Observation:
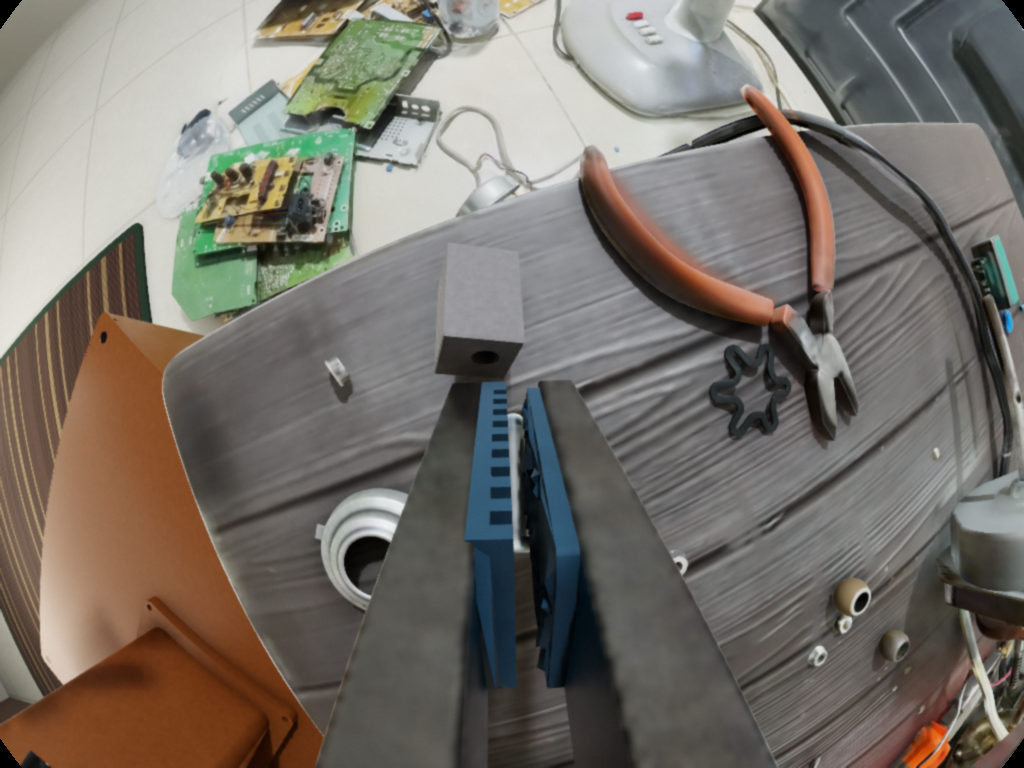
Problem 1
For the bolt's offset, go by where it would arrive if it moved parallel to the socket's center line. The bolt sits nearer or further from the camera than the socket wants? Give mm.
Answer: Further, 13.7 mm.
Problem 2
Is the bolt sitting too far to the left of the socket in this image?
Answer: No
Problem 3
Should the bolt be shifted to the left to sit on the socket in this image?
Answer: Yes
